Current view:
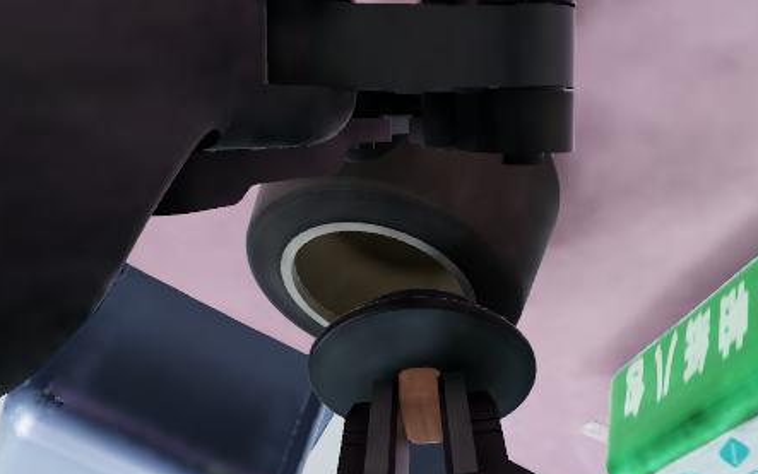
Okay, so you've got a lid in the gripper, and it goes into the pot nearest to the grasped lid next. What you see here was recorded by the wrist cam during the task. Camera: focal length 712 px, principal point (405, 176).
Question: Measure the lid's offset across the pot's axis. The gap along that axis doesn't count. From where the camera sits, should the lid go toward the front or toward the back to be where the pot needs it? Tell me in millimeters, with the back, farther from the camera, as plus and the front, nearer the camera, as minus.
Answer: +5.6 mm
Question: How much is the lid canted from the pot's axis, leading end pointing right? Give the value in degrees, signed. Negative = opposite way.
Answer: -12
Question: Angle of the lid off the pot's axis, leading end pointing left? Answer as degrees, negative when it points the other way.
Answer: 12
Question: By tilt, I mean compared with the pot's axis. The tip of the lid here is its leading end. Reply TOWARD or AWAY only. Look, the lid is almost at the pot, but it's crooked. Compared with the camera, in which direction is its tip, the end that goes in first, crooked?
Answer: AWAY
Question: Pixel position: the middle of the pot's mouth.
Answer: (377, 292)
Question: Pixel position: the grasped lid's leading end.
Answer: (421, 337)
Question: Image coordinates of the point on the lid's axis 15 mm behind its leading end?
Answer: (421, 384)
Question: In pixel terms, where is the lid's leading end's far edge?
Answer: (408, 379)
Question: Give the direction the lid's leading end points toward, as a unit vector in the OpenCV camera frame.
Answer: [0.02, -0.65, 0.76]
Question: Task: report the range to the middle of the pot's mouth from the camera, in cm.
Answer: 21.5 cm
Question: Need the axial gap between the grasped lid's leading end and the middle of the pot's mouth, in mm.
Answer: 13.8
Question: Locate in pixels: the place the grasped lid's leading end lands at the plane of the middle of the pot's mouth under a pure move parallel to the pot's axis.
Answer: (431, 298)
